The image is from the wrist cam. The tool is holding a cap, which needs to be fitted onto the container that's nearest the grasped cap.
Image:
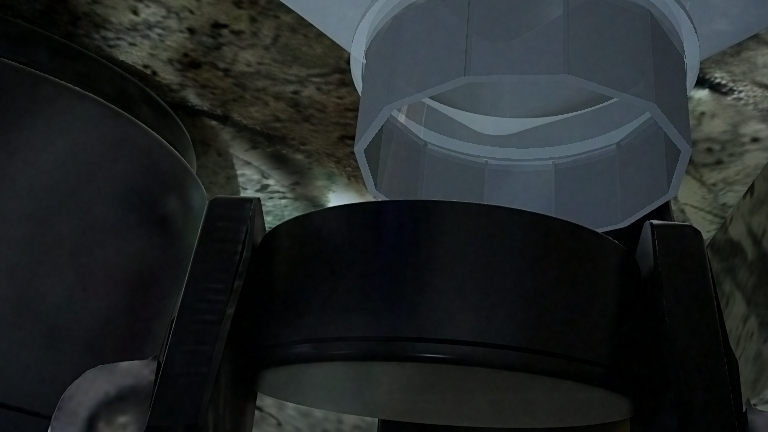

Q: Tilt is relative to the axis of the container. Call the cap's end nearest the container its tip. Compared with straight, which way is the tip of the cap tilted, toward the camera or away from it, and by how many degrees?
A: Toward the camera, 6°
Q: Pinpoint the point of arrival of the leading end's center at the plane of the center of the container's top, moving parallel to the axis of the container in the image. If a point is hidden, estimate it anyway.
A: (452, 178)
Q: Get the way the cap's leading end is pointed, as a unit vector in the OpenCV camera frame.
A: [0.08, -0.93, 0.35]
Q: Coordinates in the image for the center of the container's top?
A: (517, 172)
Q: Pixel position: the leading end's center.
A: (446, 269)
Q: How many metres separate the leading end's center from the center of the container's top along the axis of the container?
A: 0.015 m
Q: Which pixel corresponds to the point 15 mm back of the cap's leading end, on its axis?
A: (440, 371)
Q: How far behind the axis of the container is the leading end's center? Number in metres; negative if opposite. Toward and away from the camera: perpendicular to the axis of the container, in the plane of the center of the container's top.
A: 0.003
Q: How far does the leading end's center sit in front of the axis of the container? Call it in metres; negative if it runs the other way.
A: -0.003
